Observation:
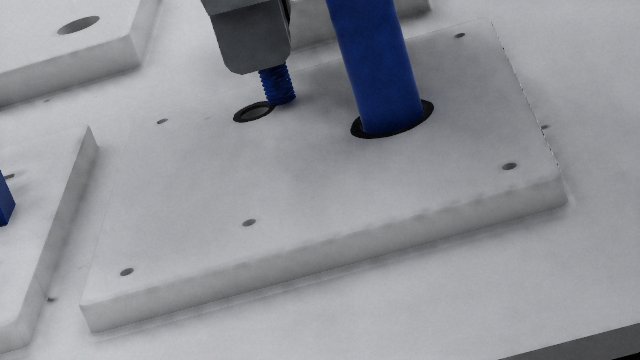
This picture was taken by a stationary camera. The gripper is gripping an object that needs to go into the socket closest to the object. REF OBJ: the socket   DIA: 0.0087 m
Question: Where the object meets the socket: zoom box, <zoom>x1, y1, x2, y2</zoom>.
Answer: <zoom>200, 10, 360, 170</zoom>
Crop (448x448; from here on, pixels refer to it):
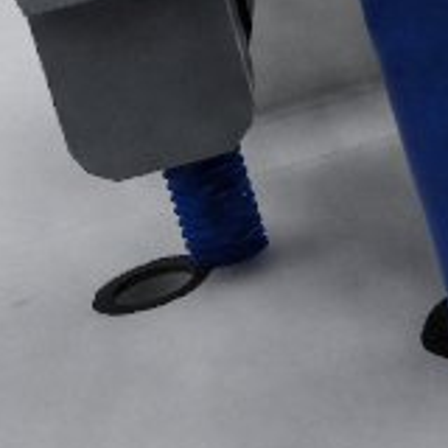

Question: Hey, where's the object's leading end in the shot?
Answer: (229, 252)

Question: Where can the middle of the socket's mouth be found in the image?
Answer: (152, 284)

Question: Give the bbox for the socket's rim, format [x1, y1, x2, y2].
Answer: [110, 264, 193, 304]

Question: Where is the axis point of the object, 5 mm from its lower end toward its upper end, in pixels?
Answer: (214, 207)

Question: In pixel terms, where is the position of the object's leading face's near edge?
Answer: (234, 265)

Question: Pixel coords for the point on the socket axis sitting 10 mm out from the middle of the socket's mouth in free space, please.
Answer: (121, 195)

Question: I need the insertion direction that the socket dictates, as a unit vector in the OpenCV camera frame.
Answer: [0.29, 0.86, 0.41]

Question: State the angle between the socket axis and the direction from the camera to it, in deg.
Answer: 70°

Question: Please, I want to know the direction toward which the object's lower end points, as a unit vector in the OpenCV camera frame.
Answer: [0.28, 0.88, 0.39]

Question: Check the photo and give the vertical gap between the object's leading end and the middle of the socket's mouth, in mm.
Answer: 1.1 mm

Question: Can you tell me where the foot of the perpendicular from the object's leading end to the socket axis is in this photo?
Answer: (149, 275)

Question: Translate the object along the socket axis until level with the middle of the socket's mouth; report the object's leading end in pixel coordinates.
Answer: (232, 261)

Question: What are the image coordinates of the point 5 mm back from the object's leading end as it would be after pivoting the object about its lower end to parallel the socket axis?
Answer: (214, 207)

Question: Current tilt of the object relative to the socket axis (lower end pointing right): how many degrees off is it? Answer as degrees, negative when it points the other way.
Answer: -1

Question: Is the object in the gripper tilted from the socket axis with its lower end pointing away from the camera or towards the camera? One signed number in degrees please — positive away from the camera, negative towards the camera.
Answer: -1

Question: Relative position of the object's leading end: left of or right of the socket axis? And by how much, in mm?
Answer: right, 8.4 mm

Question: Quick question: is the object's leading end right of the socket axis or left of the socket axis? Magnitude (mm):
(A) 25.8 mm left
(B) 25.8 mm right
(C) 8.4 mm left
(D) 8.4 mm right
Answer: D
